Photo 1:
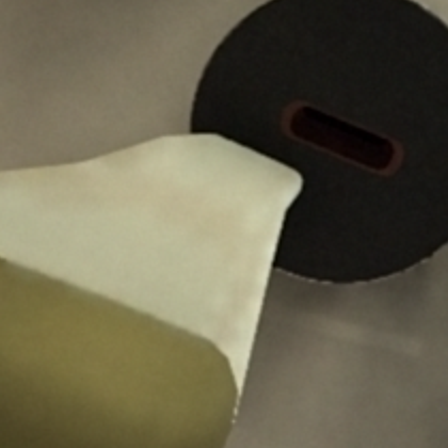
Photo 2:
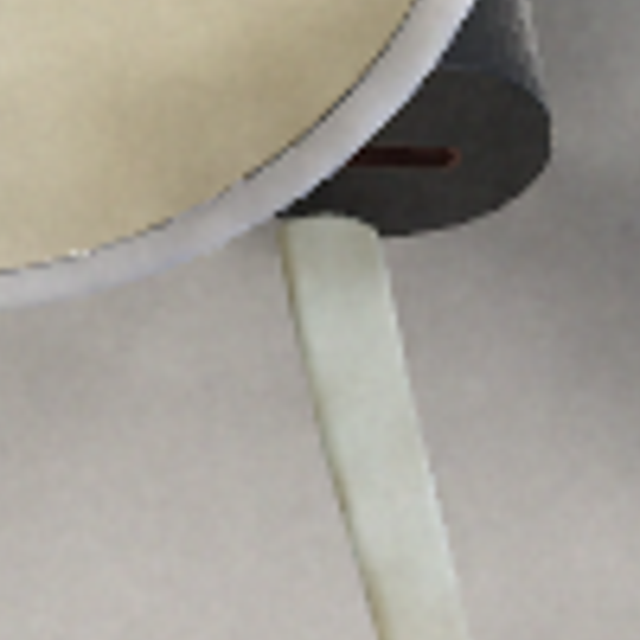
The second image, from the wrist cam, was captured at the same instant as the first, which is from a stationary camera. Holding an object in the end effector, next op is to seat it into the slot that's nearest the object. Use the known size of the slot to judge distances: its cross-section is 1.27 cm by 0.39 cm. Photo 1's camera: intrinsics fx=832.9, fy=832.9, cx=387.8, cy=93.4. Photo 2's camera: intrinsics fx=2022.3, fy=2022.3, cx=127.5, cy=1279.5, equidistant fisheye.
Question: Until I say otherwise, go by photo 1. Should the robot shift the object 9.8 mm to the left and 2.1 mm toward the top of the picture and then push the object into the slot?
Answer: Not yet. That move goes the wrong way. Swing the object's rear end 3.3° to the left and 11.5° toward the bottom of the picture, pivoting on its leading end. Shift the object 9.8 mm to the right and 2.1 mm toward the top of the picture. Then guide it straight in.
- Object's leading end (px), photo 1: [252, 165]
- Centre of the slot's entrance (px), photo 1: [342, 138]
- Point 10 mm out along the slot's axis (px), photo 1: [336, 156]
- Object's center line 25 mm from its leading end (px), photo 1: [219, 173]
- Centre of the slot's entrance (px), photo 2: [397, 157]
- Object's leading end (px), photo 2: [323, 219]
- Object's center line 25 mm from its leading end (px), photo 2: [351, 379]
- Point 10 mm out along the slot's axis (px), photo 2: [409, 228]
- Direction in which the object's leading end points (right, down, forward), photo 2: [-0.07, -0.96, 0.26]
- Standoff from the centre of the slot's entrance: 5.1 mm
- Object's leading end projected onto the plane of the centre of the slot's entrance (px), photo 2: [318, 183]
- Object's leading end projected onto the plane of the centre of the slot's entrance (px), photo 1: [259, 156]
